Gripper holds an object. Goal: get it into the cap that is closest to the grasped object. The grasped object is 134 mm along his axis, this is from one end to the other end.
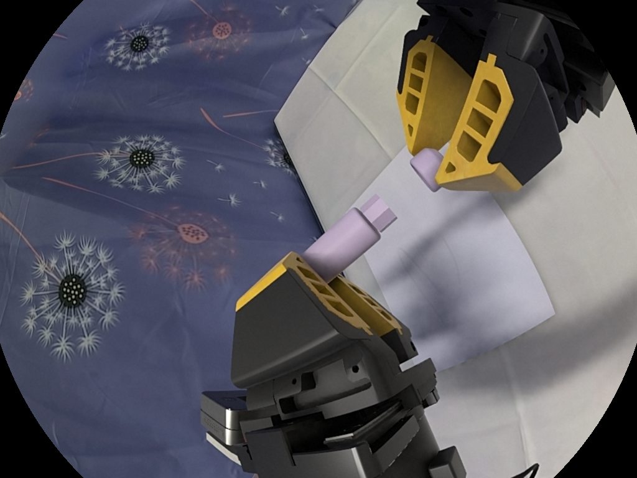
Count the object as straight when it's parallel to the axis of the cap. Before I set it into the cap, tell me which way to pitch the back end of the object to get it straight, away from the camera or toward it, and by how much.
Away from the camera by 9°
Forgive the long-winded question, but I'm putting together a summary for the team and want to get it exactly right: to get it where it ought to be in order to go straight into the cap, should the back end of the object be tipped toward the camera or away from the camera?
Away
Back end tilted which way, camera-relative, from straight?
Toward the camera.
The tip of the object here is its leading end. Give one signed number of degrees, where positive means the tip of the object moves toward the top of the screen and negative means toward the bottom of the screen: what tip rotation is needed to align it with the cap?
-4
